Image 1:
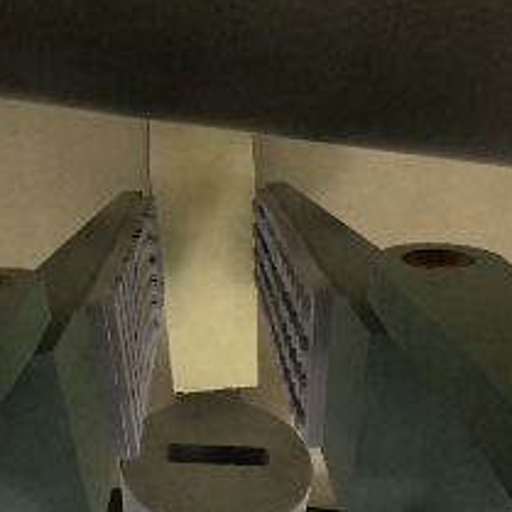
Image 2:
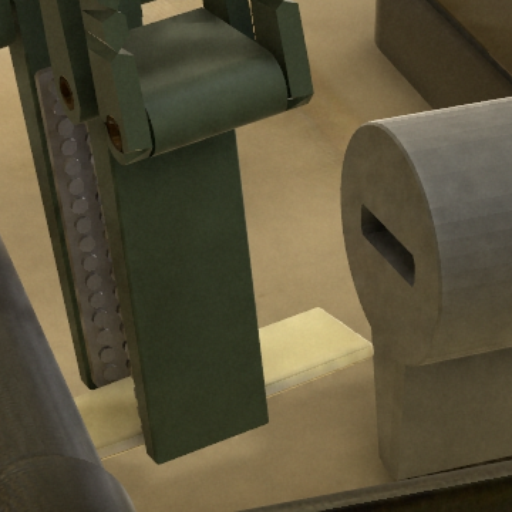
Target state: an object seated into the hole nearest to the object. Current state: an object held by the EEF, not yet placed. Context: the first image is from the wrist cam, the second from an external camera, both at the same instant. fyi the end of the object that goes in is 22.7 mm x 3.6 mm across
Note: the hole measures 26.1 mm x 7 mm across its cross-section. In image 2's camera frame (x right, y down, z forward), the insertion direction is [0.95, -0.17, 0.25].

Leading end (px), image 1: (215,388)
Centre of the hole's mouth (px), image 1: (217,454)
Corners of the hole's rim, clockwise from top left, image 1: (166,443), (267,447), (269,466), (164,462)
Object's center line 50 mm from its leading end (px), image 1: (202,188)
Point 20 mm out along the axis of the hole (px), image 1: (222,390)
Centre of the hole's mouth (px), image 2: (387,244)
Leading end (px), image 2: (348,330)
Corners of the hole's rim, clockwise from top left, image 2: (360,201), (414,257), (414,290), (360,232)
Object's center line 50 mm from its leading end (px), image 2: (118,416)
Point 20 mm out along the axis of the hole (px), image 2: (290,263)
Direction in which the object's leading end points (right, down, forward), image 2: [0.90, -0.31, 0.30]
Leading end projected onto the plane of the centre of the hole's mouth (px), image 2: (388,322)
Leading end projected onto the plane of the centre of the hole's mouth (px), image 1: (213,413)
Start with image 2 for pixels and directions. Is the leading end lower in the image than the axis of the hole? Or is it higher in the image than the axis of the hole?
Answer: Lower
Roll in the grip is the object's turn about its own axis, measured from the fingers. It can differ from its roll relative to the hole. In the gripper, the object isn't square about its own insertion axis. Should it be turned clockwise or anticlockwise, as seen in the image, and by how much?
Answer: clockwise, 5°
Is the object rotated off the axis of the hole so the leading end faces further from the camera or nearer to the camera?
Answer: Further
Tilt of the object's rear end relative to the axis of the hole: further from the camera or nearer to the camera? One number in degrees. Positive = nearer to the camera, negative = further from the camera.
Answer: 3
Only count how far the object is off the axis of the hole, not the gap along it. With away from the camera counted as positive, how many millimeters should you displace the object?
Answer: -7.8 mm
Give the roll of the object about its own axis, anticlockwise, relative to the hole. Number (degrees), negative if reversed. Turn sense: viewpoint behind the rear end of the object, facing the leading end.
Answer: 7
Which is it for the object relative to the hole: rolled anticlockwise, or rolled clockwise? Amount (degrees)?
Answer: Anticlockwise, 7°
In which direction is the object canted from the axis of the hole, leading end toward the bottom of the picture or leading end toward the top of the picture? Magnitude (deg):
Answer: Up, 9°
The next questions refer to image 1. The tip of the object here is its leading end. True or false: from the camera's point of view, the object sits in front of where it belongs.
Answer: False
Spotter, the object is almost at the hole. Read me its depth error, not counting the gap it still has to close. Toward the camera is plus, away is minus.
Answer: -16.8 mm
